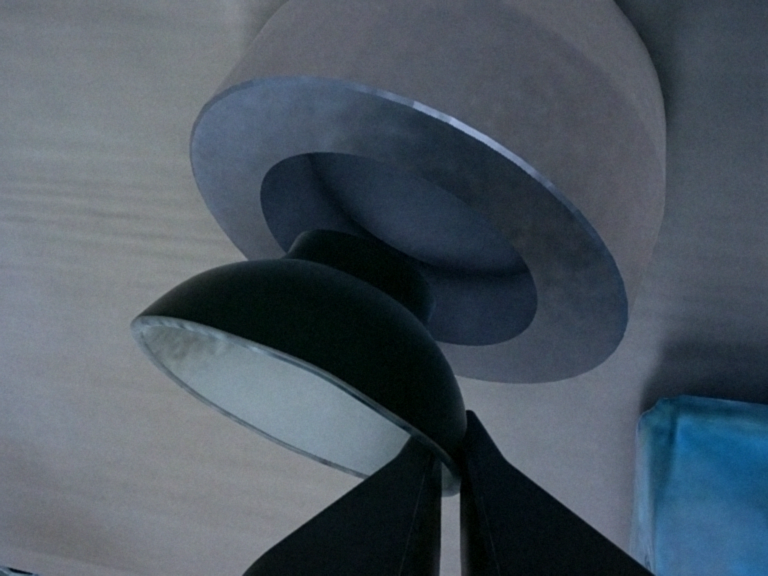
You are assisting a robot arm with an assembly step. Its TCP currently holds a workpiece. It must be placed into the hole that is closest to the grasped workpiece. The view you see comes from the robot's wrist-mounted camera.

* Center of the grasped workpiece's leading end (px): [364, 276]
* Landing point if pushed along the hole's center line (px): [372, 260]
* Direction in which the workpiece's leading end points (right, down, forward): [0.40, -0.83, 0.39]
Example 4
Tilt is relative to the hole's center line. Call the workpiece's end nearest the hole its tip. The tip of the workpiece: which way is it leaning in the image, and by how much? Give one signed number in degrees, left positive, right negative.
2°
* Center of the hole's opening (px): [392, 260]
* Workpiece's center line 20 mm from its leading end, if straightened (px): [323, 352]
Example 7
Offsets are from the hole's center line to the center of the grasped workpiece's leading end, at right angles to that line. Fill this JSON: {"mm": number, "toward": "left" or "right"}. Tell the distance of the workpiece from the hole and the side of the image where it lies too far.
{"mm": 3.9, "toward": "left"}
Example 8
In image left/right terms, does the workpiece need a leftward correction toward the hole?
No
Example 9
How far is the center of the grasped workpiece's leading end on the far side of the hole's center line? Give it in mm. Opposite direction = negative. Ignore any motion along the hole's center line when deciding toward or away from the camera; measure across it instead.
+4.5
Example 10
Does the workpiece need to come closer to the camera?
Yes.
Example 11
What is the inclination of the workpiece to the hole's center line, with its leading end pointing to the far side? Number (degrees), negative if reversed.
-3
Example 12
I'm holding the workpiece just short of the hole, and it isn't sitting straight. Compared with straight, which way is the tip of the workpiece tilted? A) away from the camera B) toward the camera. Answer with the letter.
B
